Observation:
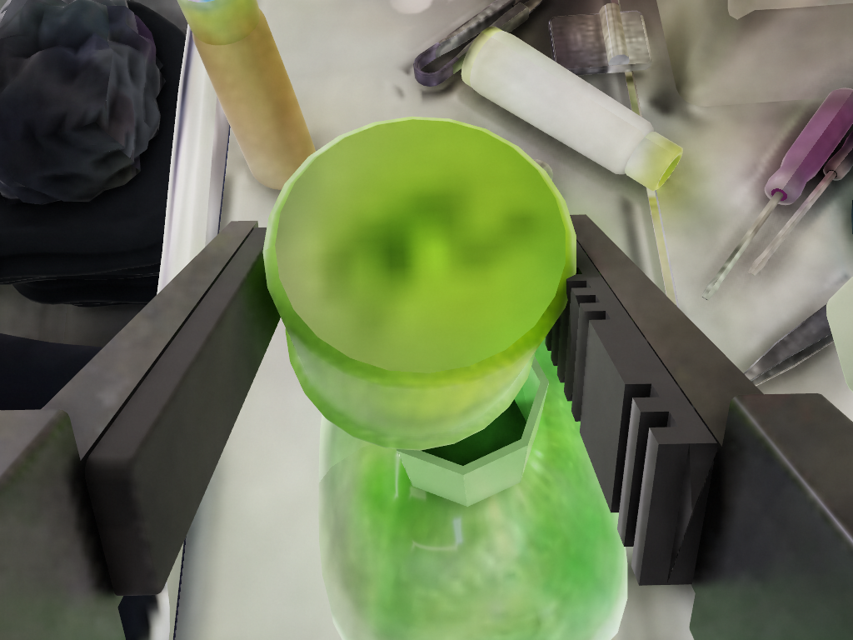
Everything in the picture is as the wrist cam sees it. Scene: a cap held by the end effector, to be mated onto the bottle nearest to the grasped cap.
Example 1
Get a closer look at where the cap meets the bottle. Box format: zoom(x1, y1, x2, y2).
zoom(160, 130, 620, 590)
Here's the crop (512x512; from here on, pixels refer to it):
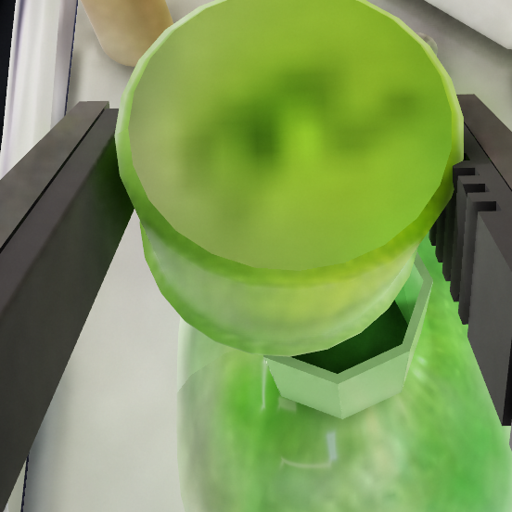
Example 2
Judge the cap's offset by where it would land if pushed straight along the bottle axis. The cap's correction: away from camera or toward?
Toward the camera.
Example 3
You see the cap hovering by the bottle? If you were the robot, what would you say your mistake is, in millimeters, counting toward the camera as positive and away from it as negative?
-3 mm
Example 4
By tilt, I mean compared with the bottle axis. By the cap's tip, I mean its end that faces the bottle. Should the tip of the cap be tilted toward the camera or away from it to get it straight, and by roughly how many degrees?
Toward the camera, 4°
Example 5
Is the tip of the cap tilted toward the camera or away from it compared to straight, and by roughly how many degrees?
Away from the camera, 4°
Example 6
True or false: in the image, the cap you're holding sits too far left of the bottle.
True
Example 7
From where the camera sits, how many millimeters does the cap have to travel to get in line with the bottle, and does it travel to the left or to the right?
6 mm, to the right
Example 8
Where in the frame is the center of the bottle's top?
(333, 284)
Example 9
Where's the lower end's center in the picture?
(280, 221)
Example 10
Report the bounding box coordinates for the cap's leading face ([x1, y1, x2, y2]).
[143, 101, 416, 358]
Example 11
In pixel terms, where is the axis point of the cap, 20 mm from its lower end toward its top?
(275, 159)
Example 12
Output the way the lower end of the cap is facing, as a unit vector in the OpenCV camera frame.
[0.00, 0.36, 0.93]
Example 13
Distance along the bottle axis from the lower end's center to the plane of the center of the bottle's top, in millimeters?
20 mm
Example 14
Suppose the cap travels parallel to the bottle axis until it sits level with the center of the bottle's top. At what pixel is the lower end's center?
(291, 271)
